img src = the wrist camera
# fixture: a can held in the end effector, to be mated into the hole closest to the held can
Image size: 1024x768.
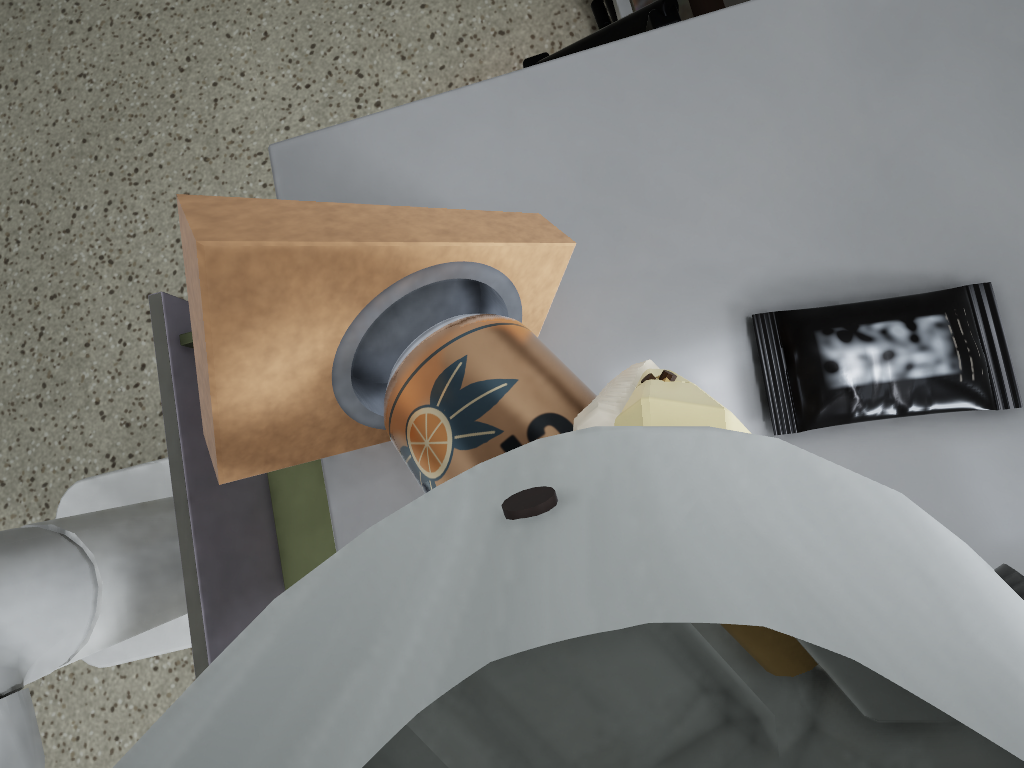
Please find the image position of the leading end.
[449, 369]
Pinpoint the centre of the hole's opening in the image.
[436, 354]
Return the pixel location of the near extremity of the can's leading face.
[420, 331]
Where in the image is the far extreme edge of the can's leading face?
[472, 399]
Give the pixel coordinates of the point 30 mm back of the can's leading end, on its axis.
[492, 422]
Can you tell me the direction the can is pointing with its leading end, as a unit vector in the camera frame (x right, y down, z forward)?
[-0.57, -0.64, 0.52]
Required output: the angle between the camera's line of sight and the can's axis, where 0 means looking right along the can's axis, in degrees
53°
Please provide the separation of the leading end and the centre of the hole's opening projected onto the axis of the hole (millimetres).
6.6 mm
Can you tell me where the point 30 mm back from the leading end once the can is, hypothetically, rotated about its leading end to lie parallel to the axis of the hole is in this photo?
[490, 422]
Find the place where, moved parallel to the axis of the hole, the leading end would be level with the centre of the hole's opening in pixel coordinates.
[441, 359]
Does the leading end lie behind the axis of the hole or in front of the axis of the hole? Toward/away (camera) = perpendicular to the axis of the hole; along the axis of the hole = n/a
Behind
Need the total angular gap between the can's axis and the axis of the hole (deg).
2°
